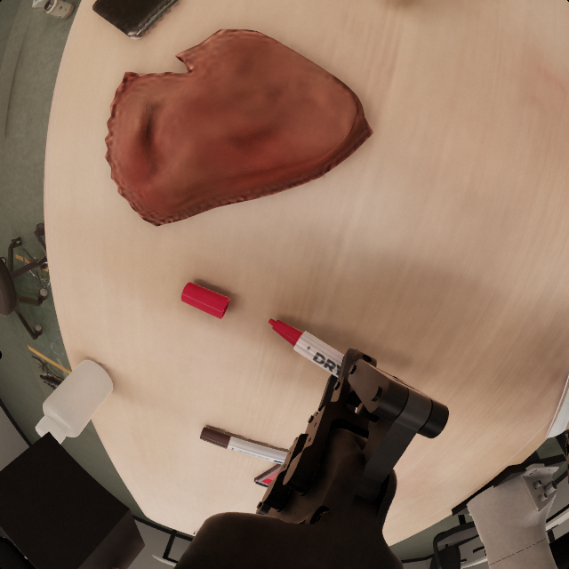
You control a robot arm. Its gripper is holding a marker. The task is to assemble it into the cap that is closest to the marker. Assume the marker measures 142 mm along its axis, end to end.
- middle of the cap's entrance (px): [225, 308]
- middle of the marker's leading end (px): [269, 320]
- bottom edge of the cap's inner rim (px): [221, 317]
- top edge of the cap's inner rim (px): [229, 299]
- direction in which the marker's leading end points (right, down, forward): [-0.82, -0.50, 0.28]
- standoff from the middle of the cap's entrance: 0.0321 m
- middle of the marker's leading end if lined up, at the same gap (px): [267, 325]
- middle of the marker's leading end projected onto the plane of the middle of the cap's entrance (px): [227, 303]
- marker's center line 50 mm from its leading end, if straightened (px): [333, 345]
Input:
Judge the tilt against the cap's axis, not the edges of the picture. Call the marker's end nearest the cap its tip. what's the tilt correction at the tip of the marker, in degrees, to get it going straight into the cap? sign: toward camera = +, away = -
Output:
+17°
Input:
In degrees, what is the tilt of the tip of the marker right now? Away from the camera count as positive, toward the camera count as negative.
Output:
+17°
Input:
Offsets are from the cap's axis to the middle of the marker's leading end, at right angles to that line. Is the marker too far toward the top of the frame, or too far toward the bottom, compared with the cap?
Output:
Too far toward the top
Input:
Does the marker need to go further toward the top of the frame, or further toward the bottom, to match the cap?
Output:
Further toward the bottom
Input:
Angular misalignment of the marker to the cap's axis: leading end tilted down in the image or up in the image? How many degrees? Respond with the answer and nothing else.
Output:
up, 12 degrees
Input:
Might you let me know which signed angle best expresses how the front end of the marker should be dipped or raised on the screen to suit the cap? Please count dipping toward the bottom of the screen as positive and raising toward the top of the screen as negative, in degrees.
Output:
+12°
